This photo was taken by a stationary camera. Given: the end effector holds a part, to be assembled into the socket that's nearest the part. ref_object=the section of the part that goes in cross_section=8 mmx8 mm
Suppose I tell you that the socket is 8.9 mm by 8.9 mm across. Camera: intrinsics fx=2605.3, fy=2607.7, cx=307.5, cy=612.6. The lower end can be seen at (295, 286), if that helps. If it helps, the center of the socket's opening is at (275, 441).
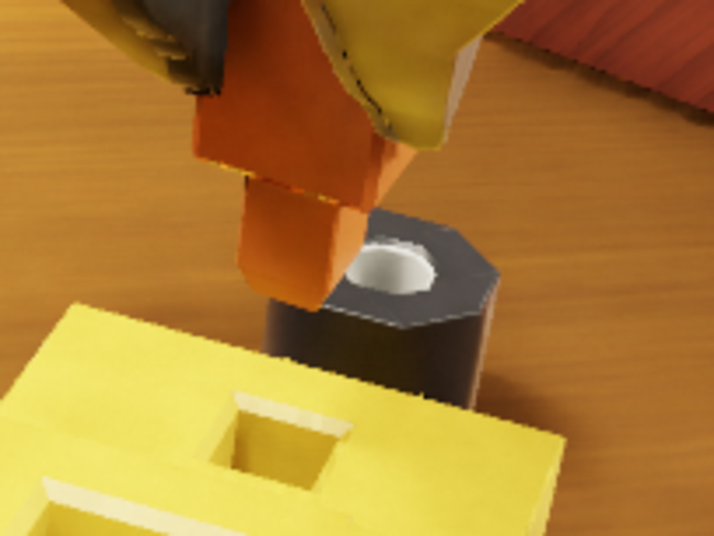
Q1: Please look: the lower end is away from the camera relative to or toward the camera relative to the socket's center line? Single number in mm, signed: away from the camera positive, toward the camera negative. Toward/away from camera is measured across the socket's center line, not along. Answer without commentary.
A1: 6
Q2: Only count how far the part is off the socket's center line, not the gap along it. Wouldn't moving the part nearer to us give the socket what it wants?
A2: Yes
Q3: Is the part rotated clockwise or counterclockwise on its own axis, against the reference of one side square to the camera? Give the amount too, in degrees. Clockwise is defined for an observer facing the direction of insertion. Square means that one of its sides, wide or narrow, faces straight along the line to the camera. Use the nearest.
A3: clockwise, 18°
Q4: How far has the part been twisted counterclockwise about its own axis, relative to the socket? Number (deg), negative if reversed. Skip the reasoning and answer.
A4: -5
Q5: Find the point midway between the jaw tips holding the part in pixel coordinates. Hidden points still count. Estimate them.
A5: (327, 34)
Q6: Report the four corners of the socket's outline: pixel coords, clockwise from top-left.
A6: (237, 395), (347, 426), (315, 488), (200, 456)
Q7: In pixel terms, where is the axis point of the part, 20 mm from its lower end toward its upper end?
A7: (325, 65)
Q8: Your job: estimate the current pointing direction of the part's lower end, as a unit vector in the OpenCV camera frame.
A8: [-0.11, 0.74, 0.66]
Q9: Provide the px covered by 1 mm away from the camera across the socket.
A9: 7.0
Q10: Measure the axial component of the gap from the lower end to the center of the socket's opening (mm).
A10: 11 mm
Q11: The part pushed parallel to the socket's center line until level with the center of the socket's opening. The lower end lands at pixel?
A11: (278, 402)
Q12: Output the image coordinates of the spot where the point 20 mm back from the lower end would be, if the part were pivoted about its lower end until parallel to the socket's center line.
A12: (328, 59)
